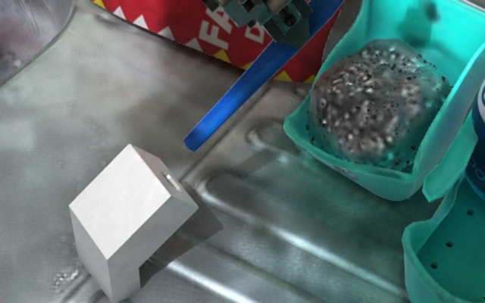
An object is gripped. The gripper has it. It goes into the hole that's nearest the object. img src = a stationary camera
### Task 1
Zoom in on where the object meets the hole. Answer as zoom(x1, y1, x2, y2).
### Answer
zoom(130, 100, 250, 220)
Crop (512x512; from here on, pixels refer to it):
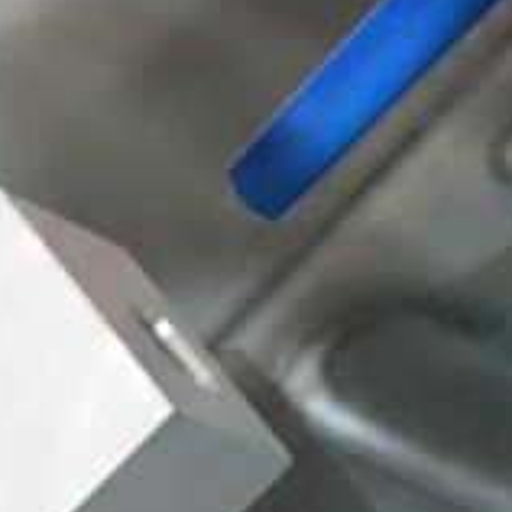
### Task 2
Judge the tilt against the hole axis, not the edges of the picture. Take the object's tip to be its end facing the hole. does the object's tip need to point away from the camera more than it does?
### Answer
no
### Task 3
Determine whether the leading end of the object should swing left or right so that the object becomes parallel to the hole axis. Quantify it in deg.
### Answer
1° left
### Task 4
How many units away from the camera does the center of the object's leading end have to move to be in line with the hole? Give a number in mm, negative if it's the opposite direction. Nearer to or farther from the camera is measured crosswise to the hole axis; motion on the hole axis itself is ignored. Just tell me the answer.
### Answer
-2.0
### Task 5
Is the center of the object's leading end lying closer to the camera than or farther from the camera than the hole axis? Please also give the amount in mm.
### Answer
2.0 mm farther
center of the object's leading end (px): (246, 203)
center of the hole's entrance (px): (169, 342)
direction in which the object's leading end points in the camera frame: [-0.68, 0.70, 0.23]
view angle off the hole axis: 78°
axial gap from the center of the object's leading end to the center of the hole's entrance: 17.2 mm
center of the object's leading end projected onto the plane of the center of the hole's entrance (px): (141, 308)
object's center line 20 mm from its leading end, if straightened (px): (369, 79)
